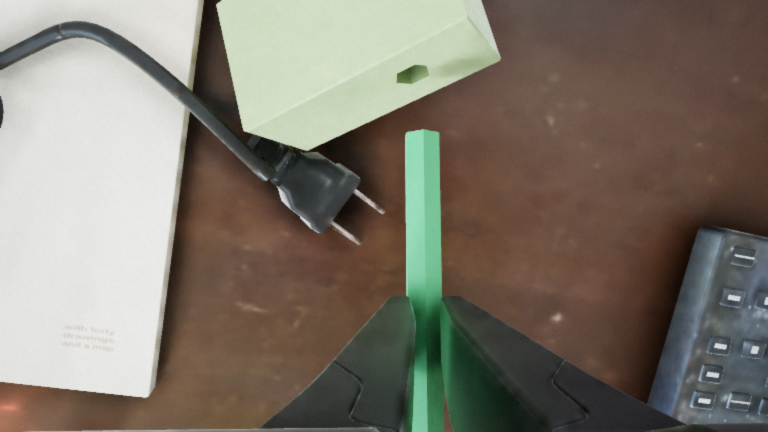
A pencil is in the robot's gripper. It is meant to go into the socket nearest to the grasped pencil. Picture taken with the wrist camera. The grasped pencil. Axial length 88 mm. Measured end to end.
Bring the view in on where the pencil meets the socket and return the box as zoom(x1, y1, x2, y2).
zoom(300, 0, 600, 300)
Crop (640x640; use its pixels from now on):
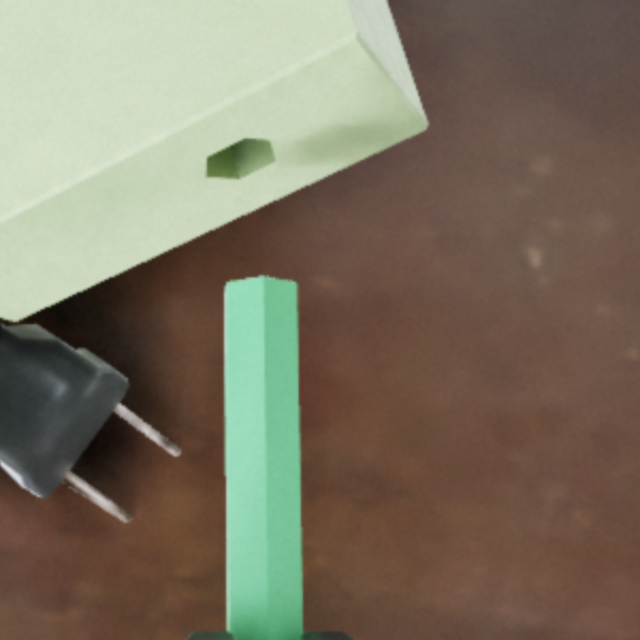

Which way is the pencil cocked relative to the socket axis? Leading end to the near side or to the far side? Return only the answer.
near side

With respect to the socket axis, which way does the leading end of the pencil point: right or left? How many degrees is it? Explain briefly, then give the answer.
Leading end at [259, 286]
30 mm back along its center line: [263, 590]
If it were straight, that would be at [345, 578]
The difference has a component of 82.2 px left
At about 10.56 px/mm, that's 82.2 / 10.56 = 7.8 mm
Its tail end leans asin(7.8 / 30) = 15° that way, so its leading end points right
=> 15° right

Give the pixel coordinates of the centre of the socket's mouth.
[242, 159]

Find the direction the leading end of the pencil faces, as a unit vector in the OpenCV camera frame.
[0.00, -0.99, 0.13]

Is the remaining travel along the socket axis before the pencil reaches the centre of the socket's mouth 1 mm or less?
no

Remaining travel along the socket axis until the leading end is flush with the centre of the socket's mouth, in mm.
13.7 mm
